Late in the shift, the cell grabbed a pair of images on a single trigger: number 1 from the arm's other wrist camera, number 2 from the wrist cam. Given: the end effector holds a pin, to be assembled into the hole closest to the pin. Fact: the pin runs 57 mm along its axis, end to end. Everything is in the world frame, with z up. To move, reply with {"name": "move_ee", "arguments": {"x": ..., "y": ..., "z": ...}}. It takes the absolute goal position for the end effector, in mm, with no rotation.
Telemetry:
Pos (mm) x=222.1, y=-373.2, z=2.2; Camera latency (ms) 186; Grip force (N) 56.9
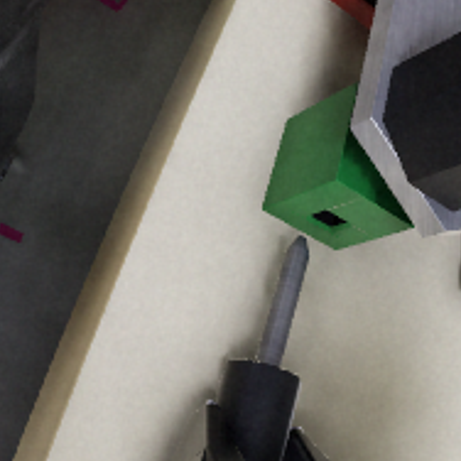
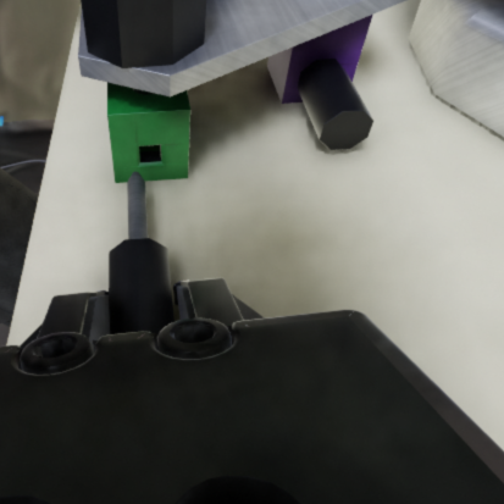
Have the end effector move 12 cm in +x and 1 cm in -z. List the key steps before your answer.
Now at x=222.1, y=-373.2, z=2.2
Move by x=120.0, y=0.0, z=-10.0
x: 222.1 + 120.0 = 342.1
y: -373.2 + 0.0 = -373.2
z: 2.2 - 10.0 = -7.8
Final answer: {"name": "move_ee", "arguments": {"x": 342.1, "y": -373.2, "z": -7.8}}
